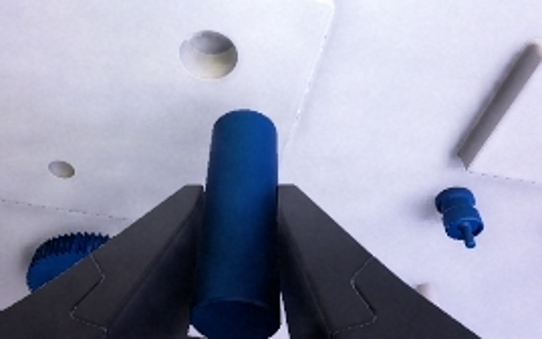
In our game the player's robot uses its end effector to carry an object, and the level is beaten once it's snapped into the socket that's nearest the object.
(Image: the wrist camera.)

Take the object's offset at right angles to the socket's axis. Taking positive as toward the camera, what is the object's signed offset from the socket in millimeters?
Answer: -2.1 mm
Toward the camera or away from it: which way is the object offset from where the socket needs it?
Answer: Away
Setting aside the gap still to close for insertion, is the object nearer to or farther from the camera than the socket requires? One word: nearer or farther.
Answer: farther
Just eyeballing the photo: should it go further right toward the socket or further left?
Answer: It should go further left.
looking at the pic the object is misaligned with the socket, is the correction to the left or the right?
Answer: to the left
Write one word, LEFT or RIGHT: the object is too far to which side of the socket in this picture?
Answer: RIGHT
